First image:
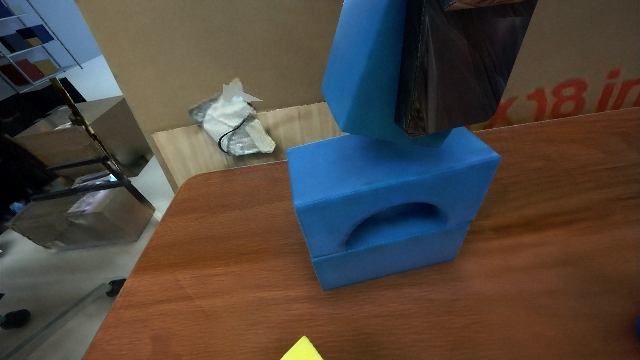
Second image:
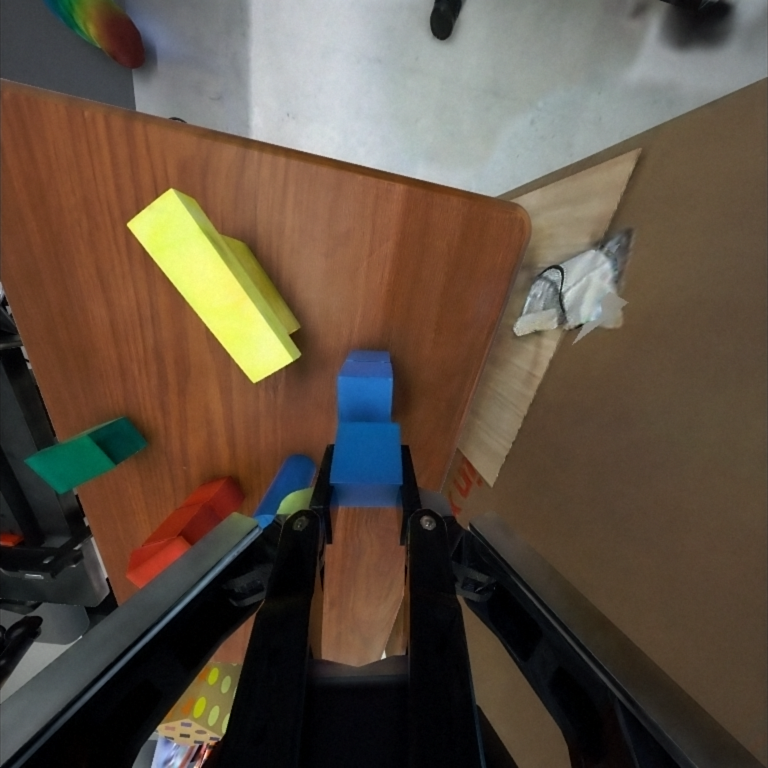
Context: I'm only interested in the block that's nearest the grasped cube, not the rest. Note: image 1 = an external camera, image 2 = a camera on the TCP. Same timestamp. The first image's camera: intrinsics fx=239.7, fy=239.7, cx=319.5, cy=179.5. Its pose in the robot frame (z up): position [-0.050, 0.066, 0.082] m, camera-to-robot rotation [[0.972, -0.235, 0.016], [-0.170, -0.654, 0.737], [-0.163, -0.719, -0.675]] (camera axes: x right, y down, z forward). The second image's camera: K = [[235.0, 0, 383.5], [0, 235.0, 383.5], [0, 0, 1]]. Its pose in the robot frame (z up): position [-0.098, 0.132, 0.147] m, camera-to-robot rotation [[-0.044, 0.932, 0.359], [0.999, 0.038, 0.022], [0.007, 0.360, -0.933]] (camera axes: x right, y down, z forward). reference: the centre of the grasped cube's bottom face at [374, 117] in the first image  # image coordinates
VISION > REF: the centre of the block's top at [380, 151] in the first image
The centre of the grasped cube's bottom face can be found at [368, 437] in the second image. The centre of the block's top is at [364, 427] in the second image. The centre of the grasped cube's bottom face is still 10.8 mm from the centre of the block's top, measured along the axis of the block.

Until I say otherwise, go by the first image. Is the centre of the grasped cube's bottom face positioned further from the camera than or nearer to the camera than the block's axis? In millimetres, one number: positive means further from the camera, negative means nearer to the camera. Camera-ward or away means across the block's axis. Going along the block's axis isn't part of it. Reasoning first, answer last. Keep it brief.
The first image: leading end at [374, 117], block at [380, 151]
The second image: leading end at [368, 437], block at [364, 427]
Let g be the gap along the axis, d the offset away from the first image's camera, and s the offset to the right in the first image
s ≈ -1.7 mm
In the first image it looks 10.2 mm out along the axis: 0.79 g + 0.61 d + 0.01 s = 10.2
In the second image it looks 3.0 mm across the axis (right is positive): 0.97 d - 0.24 s = 3.0
Solving: g = 10.9 mm, d = 2.7 mm
=> 2.7

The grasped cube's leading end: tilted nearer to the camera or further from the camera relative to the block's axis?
Nearer

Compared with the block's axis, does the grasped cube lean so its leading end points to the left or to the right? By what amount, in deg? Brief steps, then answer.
Leading end at [374, 117]
10 mm back along its center line: [389, 84]
If it were straight, that would be at [374, 84]
The difference has a component of 15.0 px to the right
At about 3.81 px/mm, that's 15.0 / 3.81 = 3.9 mm
Its back end leans asin(3.9 / 10) = 23° that way, so its leading end points to the left
=> 23 degrees left
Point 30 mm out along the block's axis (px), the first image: [381, 49]
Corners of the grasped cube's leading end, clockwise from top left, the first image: [319, 90], [397, 107], [440, 150], [339, 133]
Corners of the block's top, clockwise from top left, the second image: [336, 375], [393, 377], [387, 471], [339, 470]
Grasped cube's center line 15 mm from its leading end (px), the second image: [367, 465]
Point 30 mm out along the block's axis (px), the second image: [359, 464]
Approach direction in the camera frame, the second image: [-0.01, -0.36, 0.93]
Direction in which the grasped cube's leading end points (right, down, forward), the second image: [-0.01, -0.72, 0.69]
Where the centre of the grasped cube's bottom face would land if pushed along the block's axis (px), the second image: [369, 426]
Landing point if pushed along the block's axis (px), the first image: [374, 146]
